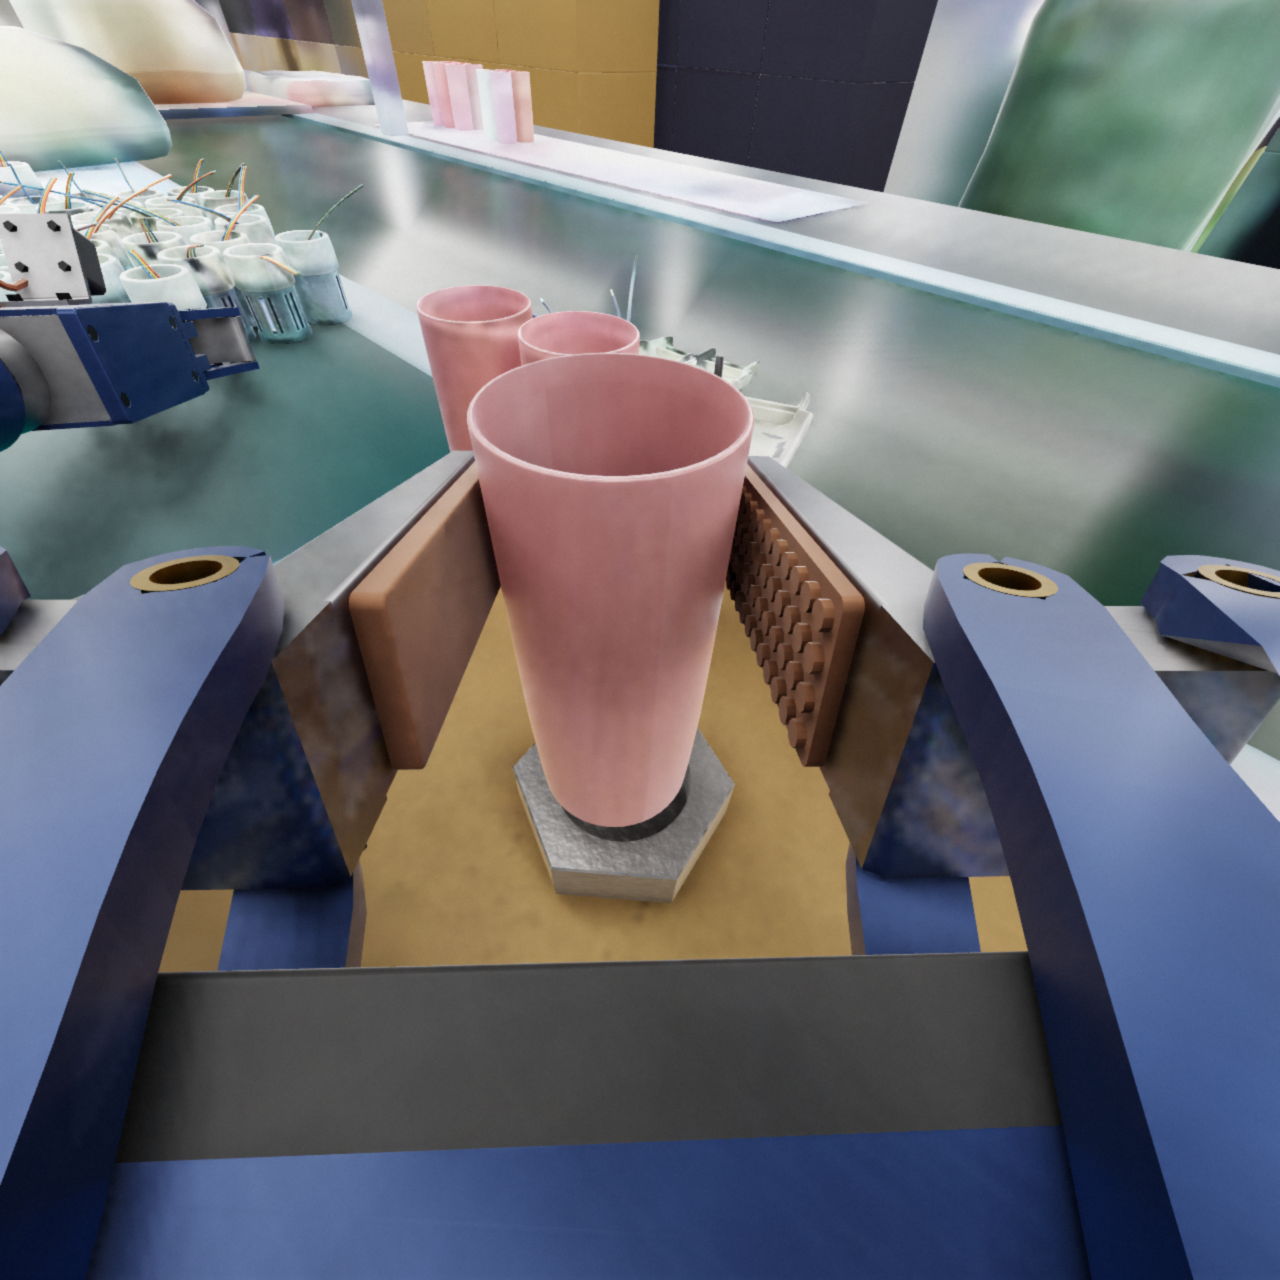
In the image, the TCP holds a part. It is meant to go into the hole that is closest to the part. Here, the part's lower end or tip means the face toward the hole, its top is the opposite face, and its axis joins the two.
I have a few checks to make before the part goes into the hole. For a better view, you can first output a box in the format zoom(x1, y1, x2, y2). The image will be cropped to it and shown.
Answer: zoom(250, 350, 920, 1020)
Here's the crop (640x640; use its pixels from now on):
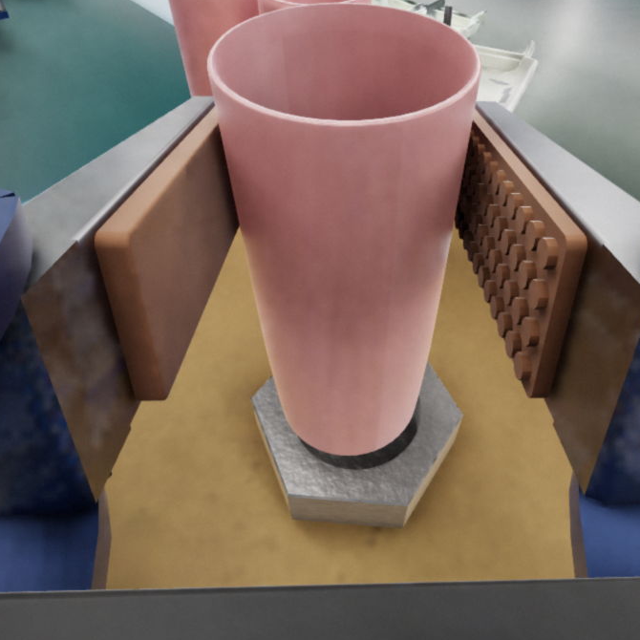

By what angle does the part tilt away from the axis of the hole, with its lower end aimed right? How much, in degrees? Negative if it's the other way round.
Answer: 1

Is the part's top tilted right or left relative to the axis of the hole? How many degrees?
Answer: left, 1°

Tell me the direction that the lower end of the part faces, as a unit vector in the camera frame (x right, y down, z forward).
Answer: [-0.03, 0.68, 0.73]

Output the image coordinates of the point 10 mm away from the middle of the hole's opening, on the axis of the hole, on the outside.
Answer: (356, 388)

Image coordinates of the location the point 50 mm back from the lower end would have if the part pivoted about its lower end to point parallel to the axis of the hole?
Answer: (350, 265)

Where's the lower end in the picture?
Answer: (349, 393)

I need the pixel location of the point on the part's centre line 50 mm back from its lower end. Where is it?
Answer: (348, 261)

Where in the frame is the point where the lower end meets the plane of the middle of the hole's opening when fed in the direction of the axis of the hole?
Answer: (349, 417)

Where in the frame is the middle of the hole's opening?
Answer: (356, 405)

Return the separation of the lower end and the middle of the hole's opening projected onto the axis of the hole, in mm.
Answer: 13.6 mm

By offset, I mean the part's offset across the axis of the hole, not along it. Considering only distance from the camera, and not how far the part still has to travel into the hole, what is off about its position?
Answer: It is too close to the camera

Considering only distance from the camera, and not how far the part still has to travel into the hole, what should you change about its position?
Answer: Move it farther from the camera

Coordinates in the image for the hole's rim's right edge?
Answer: (421, 406)

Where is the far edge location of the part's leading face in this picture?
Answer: (350, 338)

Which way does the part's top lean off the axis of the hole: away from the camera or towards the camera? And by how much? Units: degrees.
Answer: away, 1°

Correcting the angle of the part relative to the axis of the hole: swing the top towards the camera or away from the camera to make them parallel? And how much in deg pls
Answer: towards, 1°
